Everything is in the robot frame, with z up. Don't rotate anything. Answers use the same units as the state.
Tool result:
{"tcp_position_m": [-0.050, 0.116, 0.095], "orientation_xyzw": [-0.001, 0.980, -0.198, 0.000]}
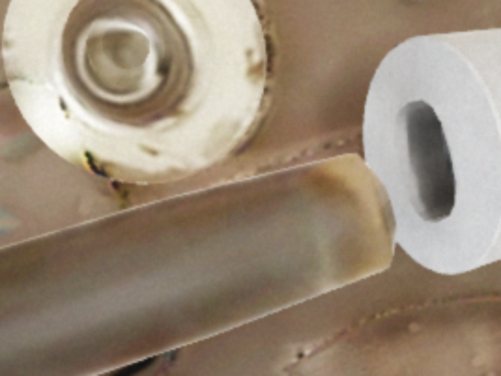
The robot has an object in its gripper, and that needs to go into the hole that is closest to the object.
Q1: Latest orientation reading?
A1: [-0.001, 0.980, -0.198, 0.000]
